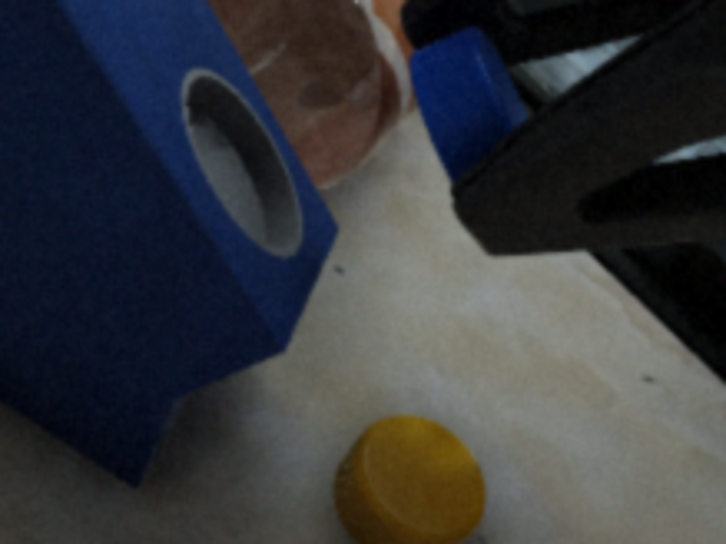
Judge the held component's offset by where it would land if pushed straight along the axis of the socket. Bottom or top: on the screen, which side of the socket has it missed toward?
bottom
